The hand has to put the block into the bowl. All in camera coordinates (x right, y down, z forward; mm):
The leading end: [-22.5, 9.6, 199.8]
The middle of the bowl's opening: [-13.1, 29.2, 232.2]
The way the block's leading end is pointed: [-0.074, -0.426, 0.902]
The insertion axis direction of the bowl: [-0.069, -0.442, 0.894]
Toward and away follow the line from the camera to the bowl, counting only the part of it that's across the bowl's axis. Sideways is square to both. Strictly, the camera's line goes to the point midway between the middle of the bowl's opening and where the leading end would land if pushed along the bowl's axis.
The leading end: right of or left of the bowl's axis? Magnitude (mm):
12.2 mm left
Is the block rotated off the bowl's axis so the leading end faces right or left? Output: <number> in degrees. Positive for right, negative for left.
0
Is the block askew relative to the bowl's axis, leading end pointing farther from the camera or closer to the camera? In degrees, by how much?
1 deg farther
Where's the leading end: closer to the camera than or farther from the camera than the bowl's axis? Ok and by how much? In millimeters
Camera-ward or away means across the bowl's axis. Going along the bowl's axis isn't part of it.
31.4 mm closer
